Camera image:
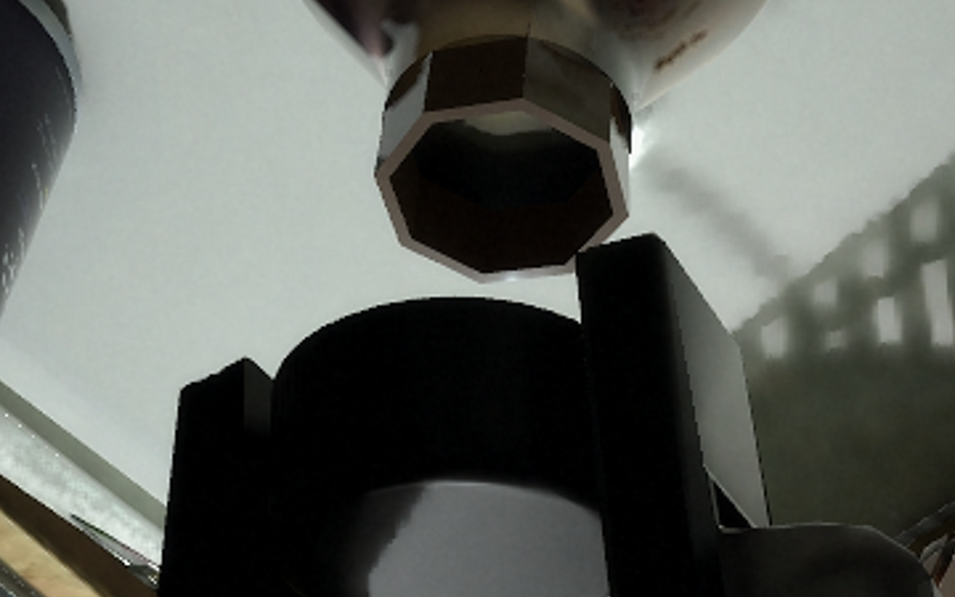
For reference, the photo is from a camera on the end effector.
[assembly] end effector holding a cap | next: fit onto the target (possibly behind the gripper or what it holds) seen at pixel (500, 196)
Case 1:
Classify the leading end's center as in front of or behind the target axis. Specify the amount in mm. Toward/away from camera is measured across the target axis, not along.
In front, 2.3 mm
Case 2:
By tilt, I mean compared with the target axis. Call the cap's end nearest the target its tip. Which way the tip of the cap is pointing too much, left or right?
It points too much to the left.
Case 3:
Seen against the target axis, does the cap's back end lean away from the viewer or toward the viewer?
Away
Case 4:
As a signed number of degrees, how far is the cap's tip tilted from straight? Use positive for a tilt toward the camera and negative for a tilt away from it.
+9°
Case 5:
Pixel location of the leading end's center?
[452, 396]
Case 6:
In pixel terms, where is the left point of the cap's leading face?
[271, 393]
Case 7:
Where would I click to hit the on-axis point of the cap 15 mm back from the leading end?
[456, 559]
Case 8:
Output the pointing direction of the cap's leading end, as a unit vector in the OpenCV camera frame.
[0.03, -0.77, 0.63]
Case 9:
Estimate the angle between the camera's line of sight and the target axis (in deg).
43°
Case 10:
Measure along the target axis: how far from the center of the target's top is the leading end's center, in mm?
28.2 mm
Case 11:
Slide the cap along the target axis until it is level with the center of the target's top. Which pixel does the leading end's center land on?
[476, 176]
